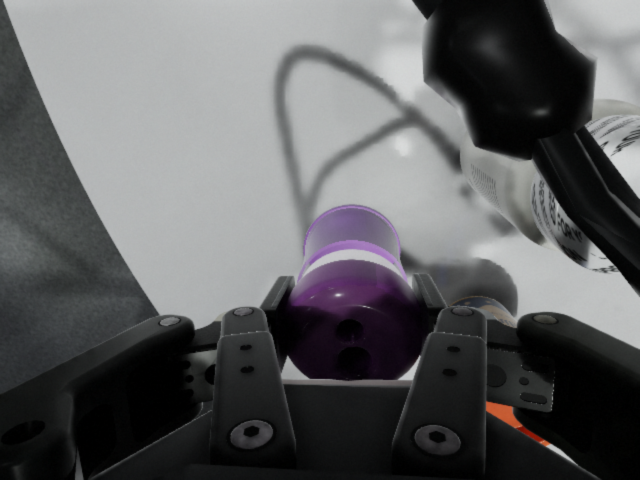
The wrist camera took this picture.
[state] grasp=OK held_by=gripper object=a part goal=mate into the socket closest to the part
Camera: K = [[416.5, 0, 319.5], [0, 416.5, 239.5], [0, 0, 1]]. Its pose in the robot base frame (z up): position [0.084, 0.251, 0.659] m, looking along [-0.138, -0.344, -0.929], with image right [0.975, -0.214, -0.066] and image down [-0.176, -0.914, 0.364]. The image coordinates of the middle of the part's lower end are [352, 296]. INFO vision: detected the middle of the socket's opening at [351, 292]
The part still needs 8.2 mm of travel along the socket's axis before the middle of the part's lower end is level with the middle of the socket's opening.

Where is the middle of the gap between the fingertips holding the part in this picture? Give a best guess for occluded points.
[352, 300]

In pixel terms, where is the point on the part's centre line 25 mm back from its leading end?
[352, 342]

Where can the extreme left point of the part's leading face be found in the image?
[298, 296]

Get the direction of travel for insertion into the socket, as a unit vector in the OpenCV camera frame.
[0.07, -0.36, 0.93]

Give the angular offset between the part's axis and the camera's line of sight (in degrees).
35°

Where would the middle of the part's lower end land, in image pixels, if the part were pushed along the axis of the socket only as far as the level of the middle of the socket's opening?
[352, 286]

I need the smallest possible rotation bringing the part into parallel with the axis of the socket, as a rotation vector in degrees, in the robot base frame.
[-6, 2, 0]

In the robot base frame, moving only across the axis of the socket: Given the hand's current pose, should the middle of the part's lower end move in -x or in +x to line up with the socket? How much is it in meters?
-x, 0.001 m

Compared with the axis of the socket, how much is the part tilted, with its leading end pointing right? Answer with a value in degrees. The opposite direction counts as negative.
+1

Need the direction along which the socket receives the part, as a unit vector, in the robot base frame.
[0.00, 0.00, -1.00]

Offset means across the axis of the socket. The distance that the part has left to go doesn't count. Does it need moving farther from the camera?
Yes.

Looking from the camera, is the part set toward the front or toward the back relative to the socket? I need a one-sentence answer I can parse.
It is set toward the front.

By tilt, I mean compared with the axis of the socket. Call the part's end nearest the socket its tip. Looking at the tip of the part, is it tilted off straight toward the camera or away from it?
Toward

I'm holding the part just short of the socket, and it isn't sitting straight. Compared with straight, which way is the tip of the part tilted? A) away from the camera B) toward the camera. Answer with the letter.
B

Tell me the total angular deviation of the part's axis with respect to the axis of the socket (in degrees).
6°
